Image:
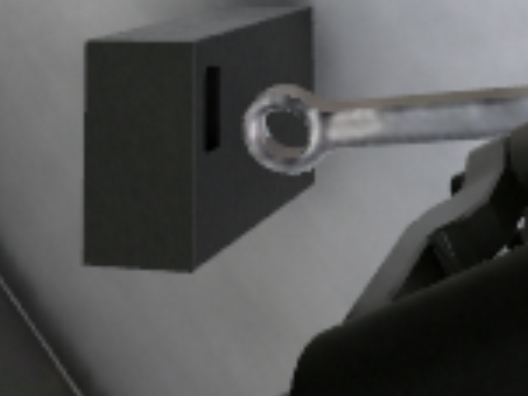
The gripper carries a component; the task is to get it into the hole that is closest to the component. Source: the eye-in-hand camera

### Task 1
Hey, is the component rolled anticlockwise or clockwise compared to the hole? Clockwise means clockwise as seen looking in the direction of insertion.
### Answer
anticlockwise
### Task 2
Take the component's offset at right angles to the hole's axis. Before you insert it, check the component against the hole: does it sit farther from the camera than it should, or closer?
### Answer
Closer
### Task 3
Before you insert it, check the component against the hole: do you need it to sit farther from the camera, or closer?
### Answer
Farther
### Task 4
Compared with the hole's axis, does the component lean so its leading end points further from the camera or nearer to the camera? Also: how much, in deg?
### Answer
0°
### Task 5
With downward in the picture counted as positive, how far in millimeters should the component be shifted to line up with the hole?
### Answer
-4.8 mm
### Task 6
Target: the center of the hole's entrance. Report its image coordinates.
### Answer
[212, 107]
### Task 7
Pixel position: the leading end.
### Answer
[247, 131]
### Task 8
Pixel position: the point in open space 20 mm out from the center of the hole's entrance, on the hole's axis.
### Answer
[291, 109]
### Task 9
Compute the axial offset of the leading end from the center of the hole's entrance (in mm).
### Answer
14.5 mm
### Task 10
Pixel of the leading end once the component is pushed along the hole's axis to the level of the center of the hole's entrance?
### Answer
[187, 129]
